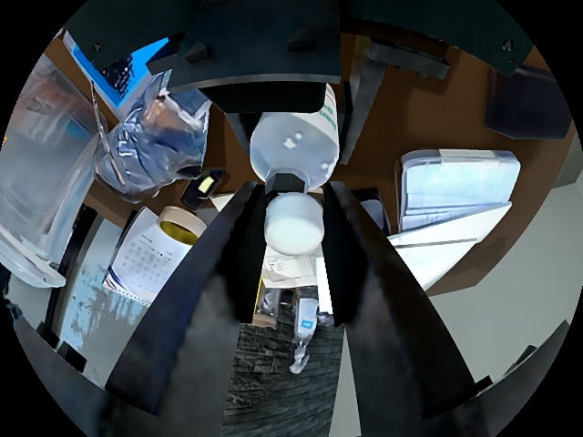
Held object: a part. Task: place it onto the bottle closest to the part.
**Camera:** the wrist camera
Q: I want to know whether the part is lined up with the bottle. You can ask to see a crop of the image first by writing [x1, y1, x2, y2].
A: [250, 170, 360, 280]
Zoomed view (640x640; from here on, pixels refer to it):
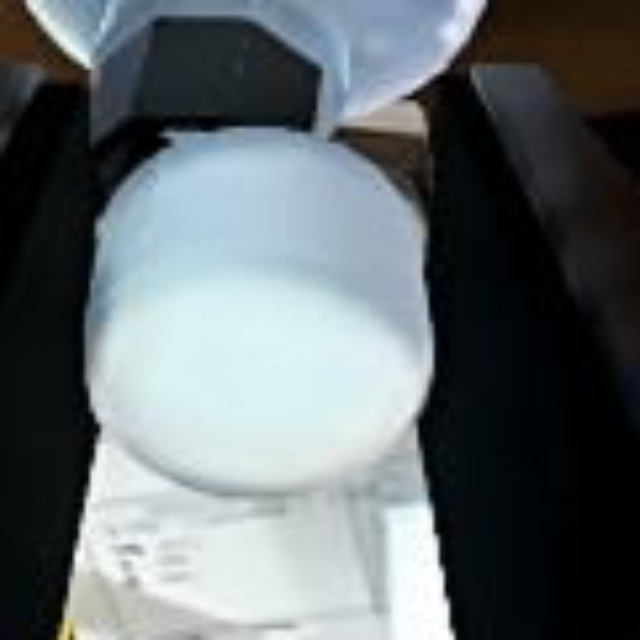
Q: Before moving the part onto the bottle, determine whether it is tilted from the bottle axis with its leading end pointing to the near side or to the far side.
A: far side
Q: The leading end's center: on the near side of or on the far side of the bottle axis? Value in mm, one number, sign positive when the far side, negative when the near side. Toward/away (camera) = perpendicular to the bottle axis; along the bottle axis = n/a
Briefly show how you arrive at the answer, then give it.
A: Leading end at (258, 262), bottle at (196, 195)
Gap along the axis ≈ 4.0 mm
Pushed straight on, it lands at (265, 215)
Its miss has a component of 8.0 px to the far side
Scale that way ≈ 8.54 px/mm
Offset = 8.0 / 8.54 = 0.9 mm
=> 0.9
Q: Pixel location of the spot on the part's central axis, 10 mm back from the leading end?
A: (256, 365)
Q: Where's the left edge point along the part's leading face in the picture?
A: (97, 242)
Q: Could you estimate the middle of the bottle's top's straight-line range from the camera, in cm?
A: 8.3 cm
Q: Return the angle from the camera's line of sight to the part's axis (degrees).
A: 40°
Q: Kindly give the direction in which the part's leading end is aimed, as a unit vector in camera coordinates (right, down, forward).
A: [0.02, -0.65, 0.76]
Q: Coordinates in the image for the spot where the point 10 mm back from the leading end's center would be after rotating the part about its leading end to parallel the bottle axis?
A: (239, 391)
